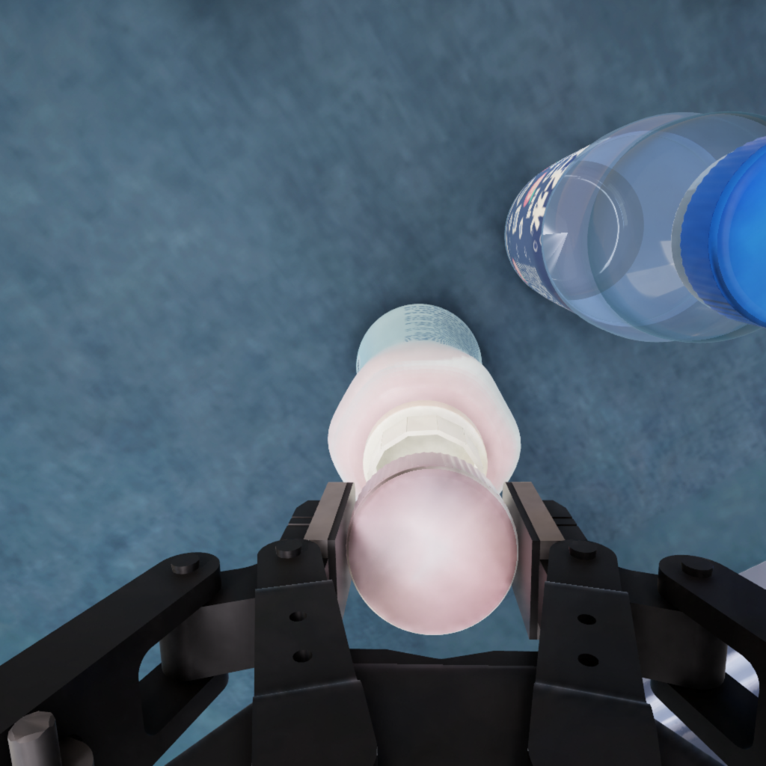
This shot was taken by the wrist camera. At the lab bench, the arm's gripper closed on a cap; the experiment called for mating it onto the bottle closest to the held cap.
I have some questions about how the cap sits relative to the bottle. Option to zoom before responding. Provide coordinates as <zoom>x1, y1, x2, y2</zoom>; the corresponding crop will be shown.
<zoom>260, 330, 580, 650</zoom>
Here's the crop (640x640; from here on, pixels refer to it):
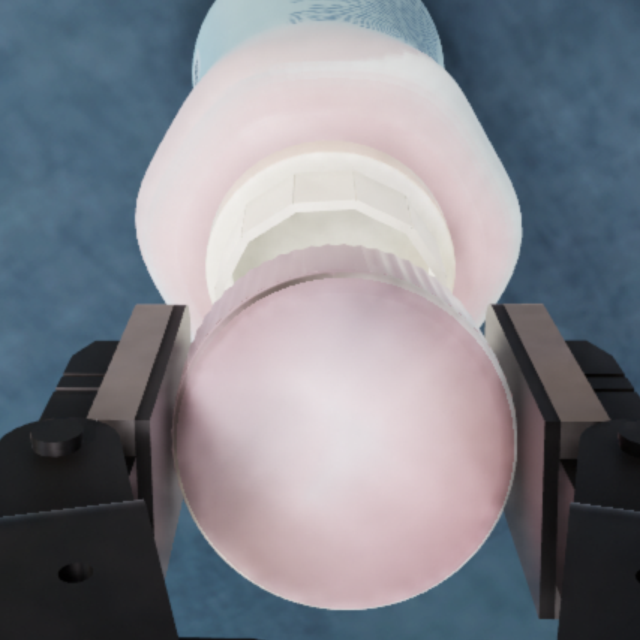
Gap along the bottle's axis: 2.08 cm
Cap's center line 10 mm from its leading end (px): [340, 423]
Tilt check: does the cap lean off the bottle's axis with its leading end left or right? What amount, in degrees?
Left, 1 deg
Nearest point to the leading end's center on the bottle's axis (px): [334, 377]
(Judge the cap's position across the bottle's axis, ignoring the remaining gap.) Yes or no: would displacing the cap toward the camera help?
Yes
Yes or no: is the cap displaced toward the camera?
No
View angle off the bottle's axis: 24 deg
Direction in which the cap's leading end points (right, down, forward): [0.05, -0.05, 1.00]
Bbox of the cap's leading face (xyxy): [181, 243, 496, 552]
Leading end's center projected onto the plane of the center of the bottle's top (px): [335, 329]
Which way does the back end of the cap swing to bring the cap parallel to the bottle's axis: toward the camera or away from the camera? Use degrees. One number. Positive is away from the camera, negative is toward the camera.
+11
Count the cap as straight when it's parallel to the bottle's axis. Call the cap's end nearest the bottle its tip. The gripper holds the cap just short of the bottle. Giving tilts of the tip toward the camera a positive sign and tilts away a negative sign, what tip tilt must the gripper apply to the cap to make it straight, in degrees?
+11°
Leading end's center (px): [337, 398]
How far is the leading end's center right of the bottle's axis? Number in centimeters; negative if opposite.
+0.04
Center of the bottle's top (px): [331, 310]
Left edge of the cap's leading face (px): [181, 403]
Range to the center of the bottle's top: 17.4 cm
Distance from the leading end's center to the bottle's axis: 0.30 cm
